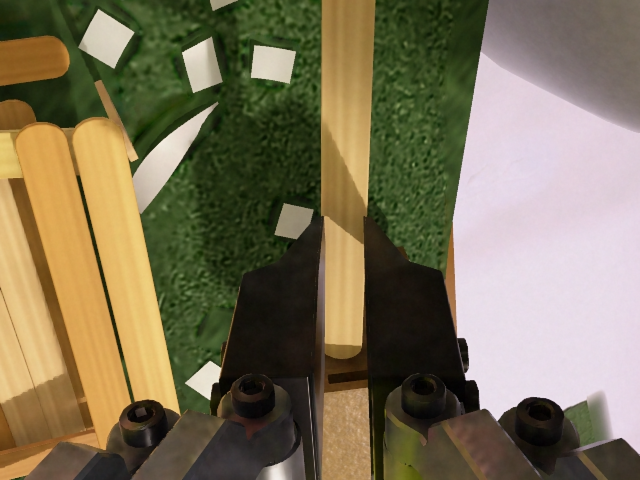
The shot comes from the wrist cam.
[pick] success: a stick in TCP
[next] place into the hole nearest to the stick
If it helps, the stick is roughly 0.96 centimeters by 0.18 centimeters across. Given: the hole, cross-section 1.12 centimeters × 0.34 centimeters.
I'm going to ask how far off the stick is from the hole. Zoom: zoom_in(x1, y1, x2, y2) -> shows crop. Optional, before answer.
zoom_in(250, 220, 430, 400)
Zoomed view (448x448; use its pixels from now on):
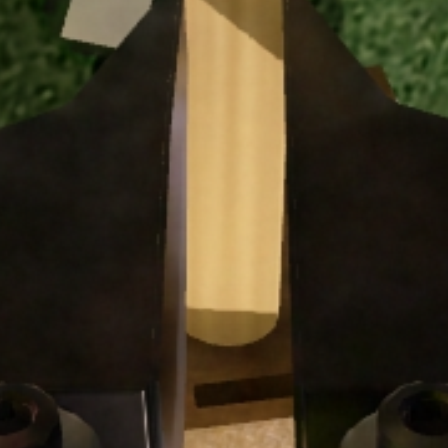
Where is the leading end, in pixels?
(226, 341)
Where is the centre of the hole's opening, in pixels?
(254, 389)
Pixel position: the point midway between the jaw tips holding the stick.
(232, 3)
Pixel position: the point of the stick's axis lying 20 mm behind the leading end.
(230, 164)
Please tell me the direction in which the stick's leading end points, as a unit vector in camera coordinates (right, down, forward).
[0.00, 0.87, 0.49]
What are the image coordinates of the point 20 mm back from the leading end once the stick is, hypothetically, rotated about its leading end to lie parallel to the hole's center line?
(213, 161)
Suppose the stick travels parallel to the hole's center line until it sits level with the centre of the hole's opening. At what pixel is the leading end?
(227, 357)
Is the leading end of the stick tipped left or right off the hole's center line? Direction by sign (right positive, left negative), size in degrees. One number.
-4
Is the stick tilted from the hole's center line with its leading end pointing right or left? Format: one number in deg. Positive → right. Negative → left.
-4
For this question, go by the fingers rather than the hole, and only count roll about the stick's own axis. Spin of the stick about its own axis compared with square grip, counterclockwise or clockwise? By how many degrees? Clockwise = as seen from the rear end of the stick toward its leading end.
1 degree clockwise
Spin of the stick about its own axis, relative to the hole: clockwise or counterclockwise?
clockwise
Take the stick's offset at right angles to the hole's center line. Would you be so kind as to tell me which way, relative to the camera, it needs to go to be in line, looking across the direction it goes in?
Toward the camera
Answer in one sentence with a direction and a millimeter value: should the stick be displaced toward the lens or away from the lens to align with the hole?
It should be displaced 5 mm toward the lens.
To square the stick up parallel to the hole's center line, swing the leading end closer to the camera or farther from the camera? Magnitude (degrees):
2 degrees closer
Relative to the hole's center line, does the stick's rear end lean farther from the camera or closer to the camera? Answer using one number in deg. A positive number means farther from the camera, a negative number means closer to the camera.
-2
